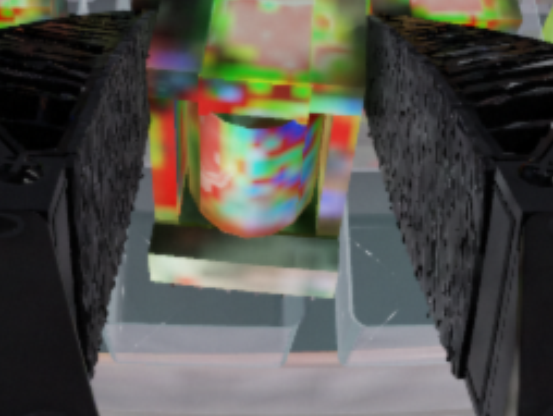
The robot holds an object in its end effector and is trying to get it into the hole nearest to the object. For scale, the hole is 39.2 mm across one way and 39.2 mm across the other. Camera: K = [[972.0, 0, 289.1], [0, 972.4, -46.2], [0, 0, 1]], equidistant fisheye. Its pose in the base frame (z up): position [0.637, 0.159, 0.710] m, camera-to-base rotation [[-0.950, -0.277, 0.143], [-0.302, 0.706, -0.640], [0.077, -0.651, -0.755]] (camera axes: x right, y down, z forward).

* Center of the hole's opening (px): [199, 228]
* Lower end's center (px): [249, 224]
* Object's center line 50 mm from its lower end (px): [260, 39]
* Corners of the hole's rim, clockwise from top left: [103, 134], [301, 140], [307, 327], [87, 321]
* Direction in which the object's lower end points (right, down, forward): [-0.06, 0.76, 0.64]
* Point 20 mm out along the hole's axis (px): [199, 180]
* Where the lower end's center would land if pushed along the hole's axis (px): [248, 232]
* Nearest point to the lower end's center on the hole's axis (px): [199, 219]
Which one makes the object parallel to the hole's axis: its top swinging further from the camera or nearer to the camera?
Nearer
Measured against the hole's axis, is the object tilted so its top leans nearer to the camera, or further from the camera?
Further
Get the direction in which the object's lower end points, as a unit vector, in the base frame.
[-0.06, 0.14, -0.99]
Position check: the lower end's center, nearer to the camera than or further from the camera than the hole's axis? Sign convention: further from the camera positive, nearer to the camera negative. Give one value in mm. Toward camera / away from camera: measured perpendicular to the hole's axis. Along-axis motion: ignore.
-0.4
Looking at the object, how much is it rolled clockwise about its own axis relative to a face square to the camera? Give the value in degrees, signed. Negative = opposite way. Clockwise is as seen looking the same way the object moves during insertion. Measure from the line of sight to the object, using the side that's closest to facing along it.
3
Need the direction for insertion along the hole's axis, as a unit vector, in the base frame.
[0.00, 0.00, -1.00]
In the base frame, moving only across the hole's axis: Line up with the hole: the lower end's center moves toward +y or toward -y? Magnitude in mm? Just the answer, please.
+y, 2.4 mm
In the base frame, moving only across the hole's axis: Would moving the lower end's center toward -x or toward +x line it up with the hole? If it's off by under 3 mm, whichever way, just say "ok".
+x
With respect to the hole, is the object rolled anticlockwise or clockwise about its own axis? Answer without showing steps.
Clockwise
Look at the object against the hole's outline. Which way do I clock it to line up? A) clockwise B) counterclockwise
B
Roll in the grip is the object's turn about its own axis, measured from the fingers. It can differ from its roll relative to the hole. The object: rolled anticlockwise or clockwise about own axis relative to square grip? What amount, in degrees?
Clockwise, 6 degrees
